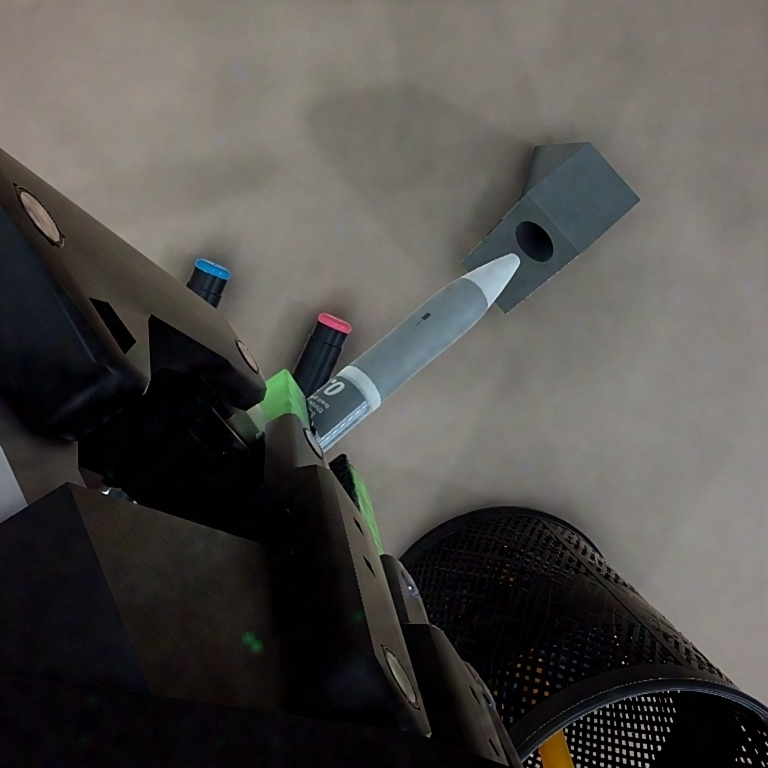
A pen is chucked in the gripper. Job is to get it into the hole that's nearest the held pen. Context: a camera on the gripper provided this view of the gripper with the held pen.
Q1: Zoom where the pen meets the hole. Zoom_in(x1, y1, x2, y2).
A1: zoom_in(420, 170, 660, 410)
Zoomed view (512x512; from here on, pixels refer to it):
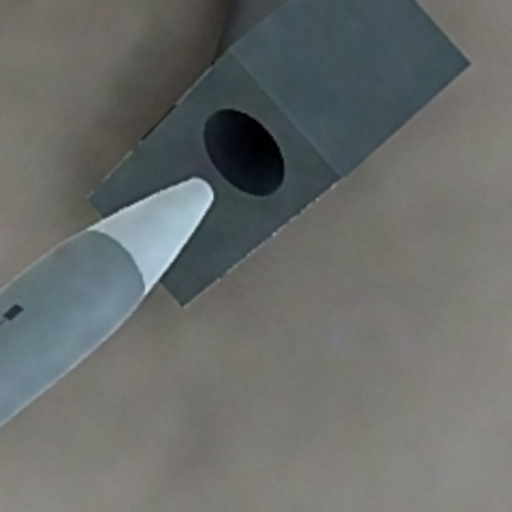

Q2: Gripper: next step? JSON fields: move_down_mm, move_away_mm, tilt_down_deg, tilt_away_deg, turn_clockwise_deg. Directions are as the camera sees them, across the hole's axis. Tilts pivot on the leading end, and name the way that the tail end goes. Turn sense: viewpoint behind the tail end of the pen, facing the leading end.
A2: {"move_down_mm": -0.2, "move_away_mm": 3.0, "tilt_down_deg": 1, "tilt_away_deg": 0, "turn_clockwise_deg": 0}
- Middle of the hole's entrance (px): (243, 153)
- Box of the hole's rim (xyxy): [203, 109, 284, 195]
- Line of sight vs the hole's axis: 52°
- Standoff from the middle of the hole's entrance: 10 mm
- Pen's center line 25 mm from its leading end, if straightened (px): (51, 319)
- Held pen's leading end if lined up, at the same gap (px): (188, 200)
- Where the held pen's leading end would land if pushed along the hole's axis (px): (257, 142)
